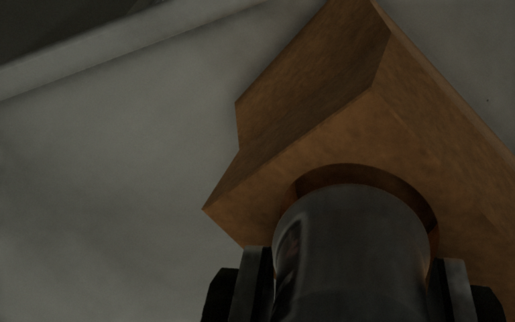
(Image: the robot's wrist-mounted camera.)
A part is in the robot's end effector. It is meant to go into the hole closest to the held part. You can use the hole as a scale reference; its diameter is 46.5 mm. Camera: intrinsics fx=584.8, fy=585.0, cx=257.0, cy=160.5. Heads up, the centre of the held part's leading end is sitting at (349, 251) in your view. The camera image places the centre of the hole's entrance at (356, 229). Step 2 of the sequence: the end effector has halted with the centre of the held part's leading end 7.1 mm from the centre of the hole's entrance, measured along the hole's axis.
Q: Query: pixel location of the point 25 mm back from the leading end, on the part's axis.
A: (349, 307)
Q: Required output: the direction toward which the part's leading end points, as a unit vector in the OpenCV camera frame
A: [0.14, -0.41, 0.90]
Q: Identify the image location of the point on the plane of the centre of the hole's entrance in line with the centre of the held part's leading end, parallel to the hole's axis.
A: (354, 235)
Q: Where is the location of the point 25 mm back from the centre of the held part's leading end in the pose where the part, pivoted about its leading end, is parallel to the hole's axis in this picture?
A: (329, 317)
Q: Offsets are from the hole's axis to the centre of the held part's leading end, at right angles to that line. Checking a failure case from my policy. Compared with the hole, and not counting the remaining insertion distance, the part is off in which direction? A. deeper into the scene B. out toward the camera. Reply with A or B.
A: A
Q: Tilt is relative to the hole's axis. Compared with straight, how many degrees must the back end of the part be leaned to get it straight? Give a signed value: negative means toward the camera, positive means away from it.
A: +12°
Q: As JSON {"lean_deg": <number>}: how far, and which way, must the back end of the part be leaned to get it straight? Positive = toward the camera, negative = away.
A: {"lean_deg": -12}
